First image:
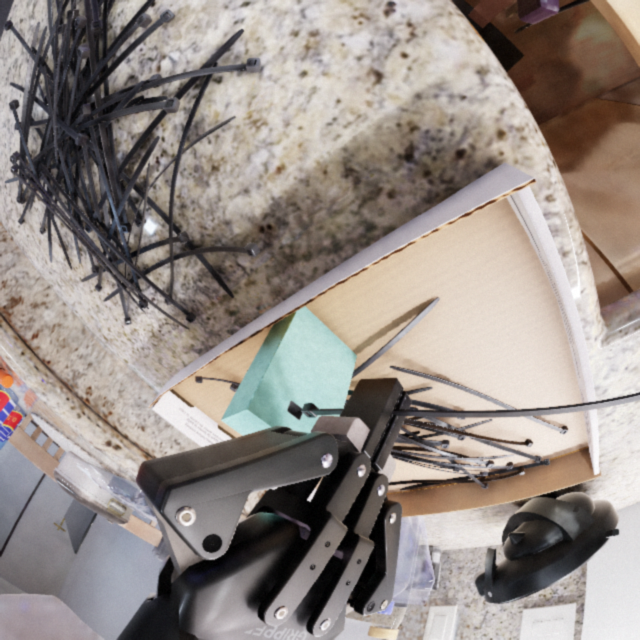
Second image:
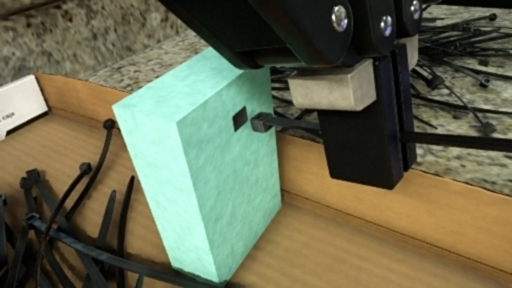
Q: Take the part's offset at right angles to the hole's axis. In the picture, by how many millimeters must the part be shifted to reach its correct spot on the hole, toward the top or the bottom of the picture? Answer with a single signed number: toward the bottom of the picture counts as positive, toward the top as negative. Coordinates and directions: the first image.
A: -2 mm
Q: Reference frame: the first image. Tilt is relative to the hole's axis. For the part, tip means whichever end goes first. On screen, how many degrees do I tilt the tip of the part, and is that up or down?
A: 14°, down
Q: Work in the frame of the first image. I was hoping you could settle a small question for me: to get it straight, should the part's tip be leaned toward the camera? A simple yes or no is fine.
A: Yes
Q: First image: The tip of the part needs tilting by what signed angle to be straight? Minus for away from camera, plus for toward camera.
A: +3°
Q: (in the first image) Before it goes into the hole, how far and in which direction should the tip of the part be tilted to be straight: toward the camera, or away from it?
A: 3° toward the camera
